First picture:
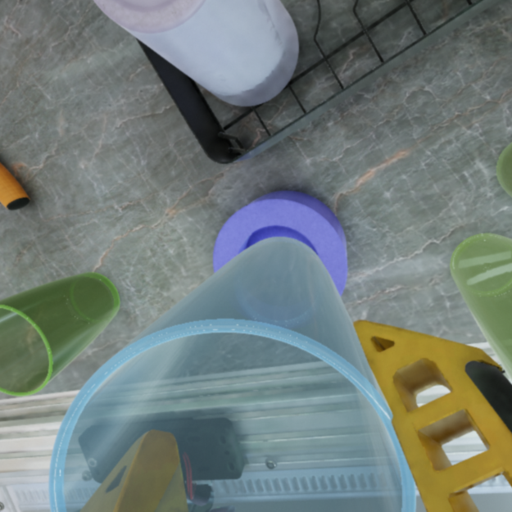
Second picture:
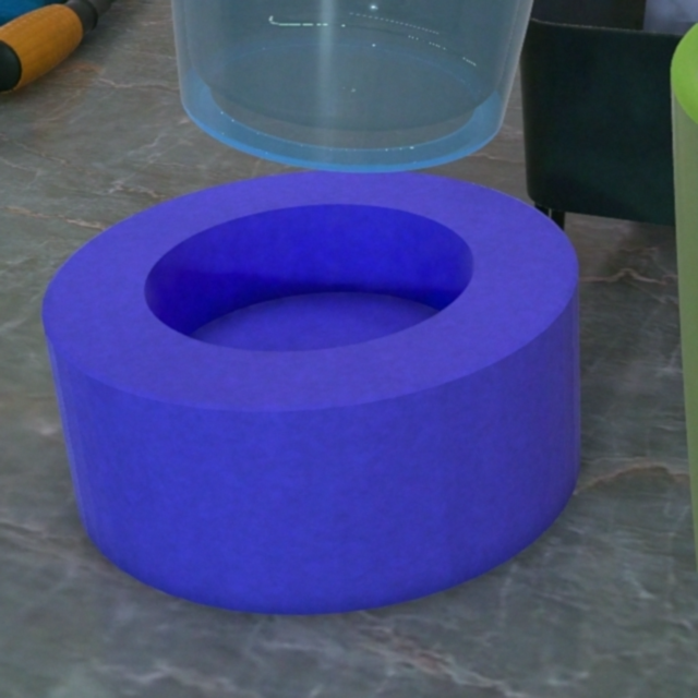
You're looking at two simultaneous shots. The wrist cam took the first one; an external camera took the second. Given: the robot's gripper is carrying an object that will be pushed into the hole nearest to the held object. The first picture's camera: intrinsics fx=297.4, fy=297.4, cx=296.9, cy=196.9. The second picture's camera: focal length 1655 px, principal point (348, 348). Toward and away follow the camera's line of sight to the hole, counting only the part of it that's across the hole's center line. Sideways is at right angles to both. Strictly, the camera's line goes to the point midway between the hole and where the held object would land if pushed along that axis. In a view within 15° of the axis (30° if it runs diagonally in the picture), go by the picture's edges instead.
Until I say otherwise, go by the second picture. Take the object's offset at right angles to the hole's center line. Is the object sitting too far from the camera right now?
No
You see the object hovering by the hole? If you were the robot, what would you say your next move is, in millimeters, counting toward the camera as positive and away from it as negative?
-6 mm
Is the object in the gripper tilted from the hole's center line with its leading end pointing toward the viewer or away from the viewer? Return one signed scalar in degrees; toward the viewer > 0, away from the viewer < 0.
-3.0
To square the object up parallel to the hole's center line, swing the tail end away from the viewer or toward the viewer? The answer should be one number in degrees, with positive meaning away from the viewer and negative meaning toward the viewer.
3.0
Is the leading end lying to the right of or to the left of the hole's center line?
Right
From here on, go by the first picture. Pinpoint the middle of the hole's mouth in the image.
(277, 266)
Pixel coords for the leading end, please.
(280, 281)
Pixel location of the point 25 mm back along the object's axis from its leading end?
(277, 296)
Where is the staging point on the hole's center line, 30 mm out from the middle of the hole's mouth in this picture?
(269, 283)
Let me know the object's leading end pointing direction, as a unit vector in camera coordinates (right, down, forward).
[0.02, -0.07, 1.00]
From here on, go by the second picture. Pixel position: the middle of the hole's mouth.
(308, 271)
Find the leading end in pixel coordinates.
(342, 106)
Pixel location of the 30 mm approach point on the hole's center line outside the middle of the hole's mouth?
(295, 139)
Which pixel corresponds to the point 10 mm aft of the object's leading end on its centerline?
(345, 58)
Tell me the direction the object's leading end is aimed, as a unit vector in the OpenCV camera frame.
[-0.07, 0.85, 0.52]
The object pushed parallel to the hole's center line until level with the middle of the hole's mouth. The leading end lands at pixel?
(356, 279)
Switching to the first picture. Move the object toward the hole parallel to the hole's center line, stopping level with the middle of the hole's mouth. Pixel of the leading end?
(289, 261)
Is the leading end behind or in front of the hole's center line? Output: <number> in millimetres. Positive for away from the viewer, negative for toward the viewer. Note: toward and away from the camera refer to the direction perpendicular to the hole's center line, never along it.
-9
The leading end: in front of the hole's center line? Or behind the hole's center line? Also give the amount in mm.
9 mm in front
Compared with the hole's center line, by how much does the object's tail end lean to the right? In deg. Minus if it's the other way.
3.7
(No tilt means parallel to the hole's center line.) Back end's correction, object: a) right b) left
b
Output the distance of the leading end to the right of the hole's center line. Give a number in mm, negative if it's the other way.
7
